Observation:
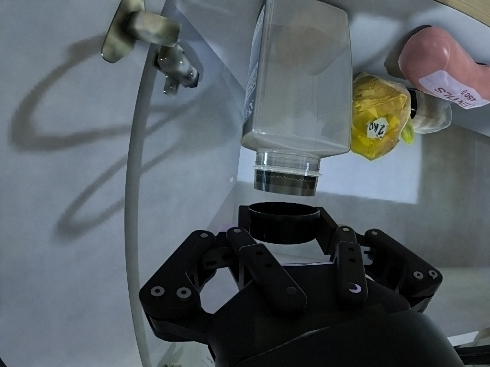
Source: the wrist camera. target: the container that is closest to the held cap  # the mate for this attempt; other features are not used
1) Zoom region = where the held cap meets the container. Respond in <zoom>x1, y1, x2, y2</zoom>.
<zoom>220, 150, 340, 270</zoom>
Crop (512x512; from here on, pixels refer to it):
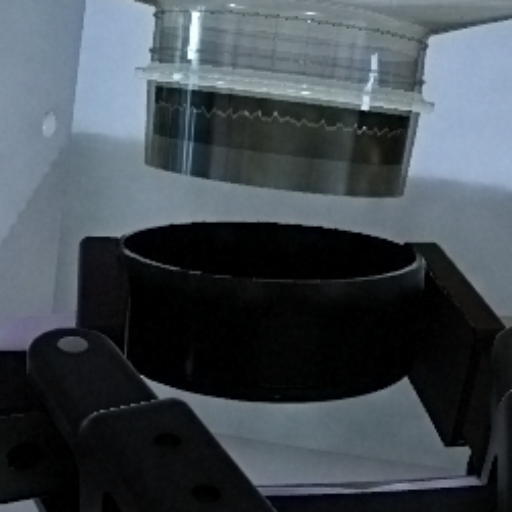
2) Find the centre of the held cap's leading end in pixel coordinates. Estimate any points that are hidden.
[270, 246]
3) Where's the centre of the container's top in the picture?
[274, 177]
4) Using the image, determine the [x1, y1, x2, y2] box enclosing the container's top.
[143, 159, 404, 198]
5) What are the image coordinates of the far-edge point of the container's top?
[275, 168]
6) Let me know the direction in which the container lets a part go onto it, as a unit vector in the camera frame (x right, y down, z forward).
[0.11, -0.99, -0.06]
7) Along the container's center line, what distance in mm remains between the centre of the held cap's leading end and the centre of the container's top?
11 mm
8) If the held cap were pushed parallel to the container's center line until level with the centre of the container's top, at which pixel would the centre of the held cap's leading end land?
[278, 183]
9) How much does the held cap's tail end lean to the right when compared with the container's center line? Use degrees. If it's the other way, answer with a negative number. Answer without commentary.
4
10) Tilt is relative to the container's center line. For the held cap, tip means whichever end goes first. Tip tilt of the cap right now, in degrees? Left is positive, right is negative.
+4°
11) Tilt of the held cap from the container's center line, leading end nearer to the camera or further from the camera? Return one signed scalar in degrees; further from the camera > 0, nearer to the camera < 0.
-2
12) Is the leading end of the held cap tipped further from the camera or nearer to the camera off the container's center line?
Nearer
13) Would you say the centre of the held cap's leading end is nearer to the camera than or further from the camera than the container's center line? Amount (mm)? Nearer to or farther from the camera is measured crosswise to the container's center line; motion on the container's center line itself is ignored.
Can't tell exactly from this view: probably between 21 mm nearer and 1 mm nearer. A closer look or another angle would help.
